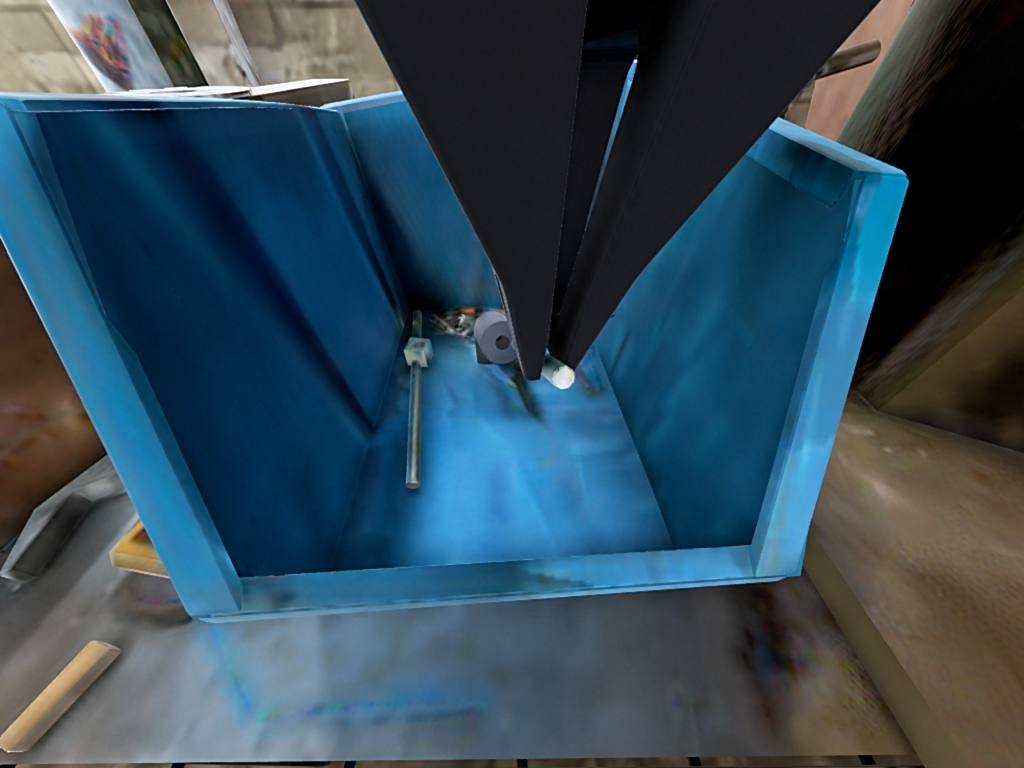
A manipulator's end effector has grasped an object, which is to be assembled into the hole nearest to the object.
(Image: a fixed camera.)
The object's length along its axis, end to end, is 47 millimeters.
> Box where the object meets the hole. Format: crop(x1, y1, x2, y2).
crop(450, 280, 550, 380)
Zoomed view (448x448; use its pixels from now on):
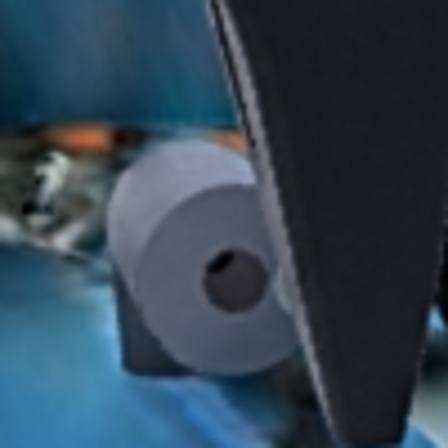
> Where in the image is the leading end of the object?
(306, 282)
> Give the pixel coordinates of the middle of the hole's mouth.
(235, 281)
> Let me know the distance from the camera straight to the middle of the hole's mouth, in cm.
14.2 cm
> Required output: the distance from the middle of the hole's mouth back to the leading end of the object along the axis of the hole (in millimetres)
25.2 mm
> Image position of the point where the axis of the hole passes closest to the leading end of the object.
(292, 353)
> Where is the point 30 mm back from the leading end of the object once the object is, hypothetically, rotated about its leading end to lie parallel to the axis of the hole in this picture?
(418, 397)
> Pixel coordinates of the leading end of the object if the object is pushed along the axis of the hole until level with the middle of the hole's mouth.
(245, 221)
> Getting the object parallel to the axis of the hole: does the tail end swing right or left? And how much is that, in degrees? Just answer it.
Right, 1°
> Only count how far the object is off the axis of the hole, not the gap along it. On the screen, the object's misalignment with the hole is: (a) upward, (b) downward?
(a) upward
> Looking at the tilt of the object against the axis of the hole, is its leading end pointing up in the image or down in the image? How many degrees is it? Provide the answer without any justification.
Down, 4°
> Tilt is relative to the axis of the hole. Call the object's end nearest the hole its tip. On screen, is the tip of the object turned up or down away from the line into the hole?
down
